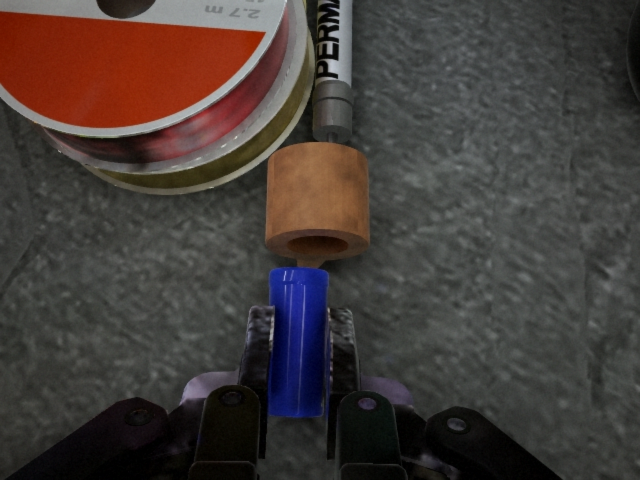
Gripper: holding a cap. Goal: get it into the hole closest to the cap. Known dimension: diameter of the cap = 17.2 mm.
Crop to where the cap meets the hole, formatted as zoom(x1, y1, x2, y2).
zoom(170, 180, 470, 480)
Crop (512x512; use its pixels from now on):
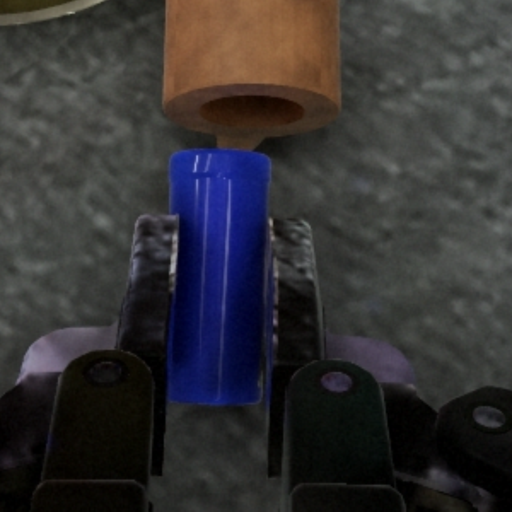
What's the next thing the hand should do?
Swing the cap's rear end 7° nearer to the camera, pivoting on its leading end. Move the cap 5.2 mm to the right and 2.0 mm nearer to the camera. Then slide it straight in.
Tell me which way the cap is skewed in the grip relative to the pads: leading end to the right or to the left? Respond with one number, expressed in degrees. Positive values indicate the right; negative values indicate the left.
-1
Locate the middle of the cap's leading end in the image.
(220, 155)
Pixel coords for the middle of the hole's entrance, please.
(251, 112)
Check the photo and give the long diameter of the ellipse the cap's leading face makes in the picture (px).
102 px
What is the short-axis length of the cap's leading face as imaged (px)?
16 px
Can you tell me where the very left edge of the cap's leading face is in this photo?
(169, 154)
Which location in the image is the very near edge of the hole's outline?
(252, 95)
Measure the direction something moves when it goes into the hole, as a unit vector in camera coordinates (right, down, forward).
[0.00, -0.95, 0.32]
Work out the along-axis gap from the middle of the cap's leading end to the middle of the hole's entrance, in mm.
7.1 mm
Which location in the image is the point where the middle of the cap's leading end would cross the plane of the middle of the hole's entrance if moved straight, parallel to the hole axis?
(220, 115)
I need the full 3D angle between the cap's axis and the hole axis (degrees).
7°
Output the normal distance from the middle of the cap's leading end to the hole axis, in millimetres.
5.6 mm
